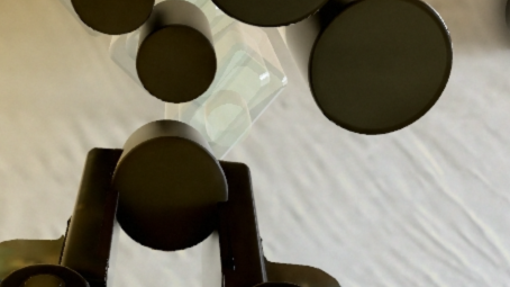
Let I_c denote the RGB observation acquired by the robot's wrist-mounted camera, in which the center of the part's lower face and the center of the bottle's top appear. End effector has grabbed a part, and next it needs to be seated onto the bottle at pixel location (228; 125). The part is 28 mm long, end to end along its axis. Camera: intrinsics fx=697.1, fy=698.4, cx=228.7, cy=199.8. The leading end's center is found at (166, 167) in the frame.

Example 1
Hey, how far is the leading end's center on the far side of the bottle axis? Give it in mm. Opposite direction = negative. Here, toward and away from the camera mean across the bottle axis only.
-12.6

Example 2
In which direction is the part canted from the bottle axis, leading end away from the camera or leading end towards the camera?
Away

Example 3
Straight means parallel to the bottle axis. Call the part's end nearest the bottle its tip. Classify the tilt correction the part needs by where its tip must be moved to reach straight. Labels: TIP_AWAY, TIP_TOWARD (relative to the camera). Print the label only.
TIP_TOWARD

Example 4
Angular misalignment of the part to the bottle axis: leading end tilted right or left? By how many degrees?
3° left

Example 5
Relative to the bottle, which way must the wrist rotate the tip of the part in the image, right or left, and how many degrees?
Right, 3 degrees
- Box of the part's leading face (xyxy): [118, 119, 214, 214]
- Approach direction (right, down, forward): [-0.07, -0.47, 0.88]
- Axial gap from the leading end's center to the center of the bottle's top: 49.3 mm
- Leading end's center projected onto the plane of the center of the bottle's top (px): (167, 86)
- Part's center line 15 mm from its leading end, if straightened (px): (166, 203)
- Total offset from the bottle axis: 19.7 mm
